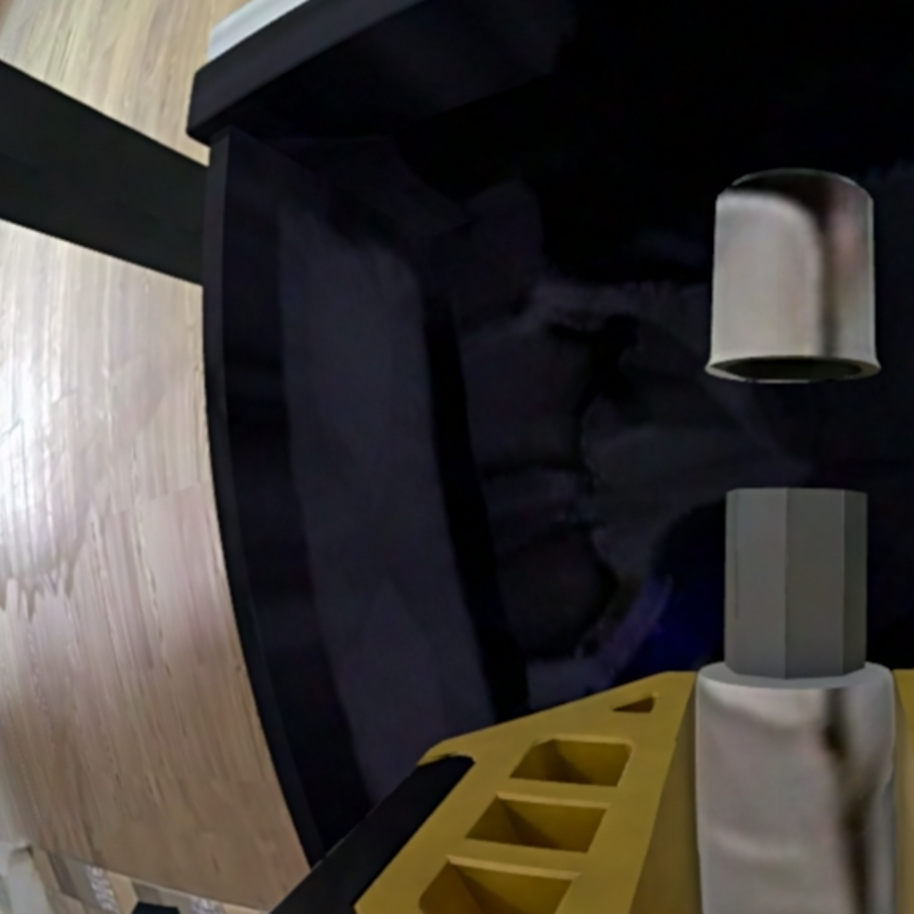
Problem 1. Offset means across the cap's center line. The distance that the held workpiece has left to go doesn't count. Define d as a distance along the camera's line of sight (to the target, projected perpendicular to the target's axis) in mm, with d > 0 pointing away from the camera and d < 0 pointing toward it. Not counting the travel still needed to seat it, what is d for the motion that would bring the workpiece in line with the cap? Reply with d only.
7.1

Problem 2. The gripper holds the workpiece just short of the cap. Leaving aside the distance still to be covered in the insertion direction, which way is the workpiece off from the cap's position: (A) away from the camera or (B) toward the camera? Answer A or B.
B

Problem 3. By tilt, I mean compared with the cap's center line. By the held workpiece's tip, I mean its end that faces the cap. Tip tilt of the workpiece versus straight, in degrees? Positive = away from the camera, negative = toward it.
+4°
